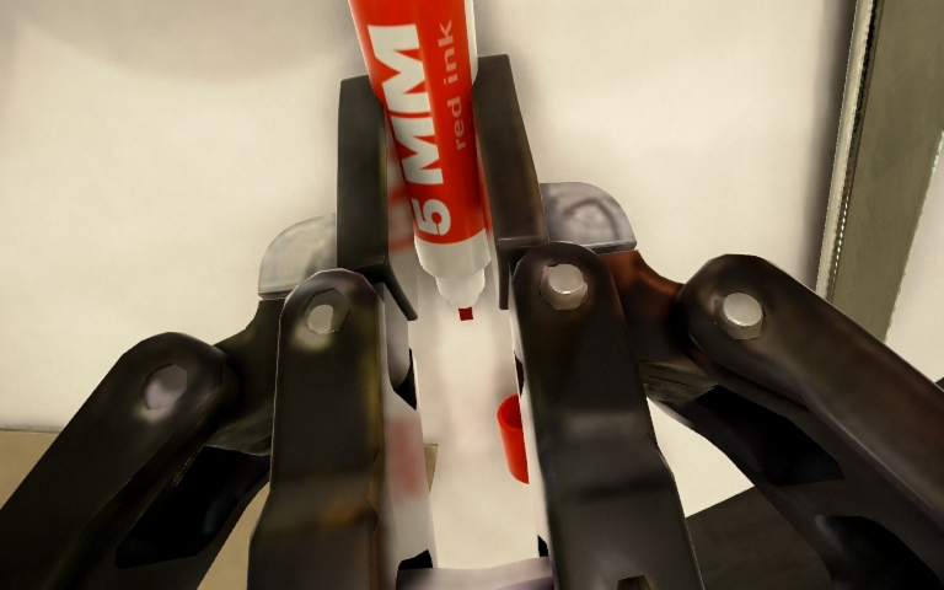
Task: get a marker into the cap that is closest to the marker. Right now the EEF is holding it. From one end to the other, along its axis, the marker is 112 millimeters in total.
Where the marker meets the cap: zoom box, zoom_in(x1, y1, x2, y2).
zoom_in(340, 130, 650, 440)
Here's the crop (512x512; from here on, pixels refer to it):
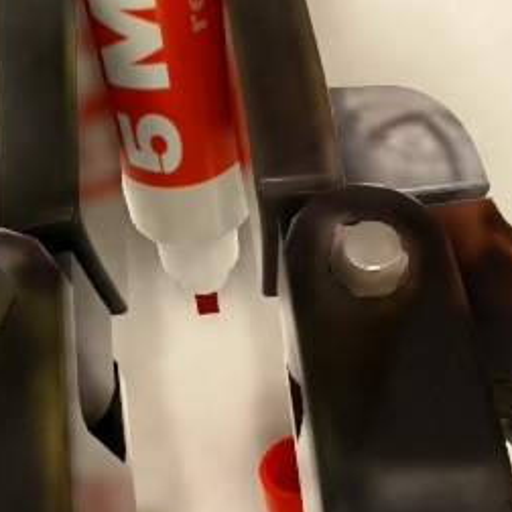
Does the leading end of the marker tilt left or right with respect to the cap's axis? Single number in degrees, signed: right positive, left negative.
-6
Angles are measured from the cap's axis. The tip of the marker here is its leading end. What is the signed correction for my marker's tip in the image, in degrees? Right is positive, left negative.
6°
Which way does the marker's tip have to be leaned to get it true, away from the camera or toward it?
Toward
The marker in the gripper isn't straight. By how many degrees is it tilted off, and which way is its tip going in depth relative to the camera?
13°, tip away from the camera
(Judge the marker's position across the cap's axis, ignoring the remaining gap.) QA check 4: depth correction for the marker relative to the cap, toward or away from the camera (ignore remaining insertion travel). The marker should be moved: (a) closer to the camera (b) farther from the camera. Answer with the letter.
a
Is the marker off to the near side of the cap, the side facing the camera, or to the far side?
far
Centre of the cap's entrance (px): [299, 464]
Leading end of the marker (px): [208, 306]
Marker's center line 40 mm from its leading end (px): [169, 84]
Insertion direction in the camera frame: [0.24, 0.79, 0.56]
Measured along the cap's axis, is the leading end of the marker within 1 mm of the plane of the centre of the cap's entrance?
No
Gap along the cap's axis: 35.8 mm
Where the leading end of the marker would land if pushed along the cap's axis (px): [258, 458]
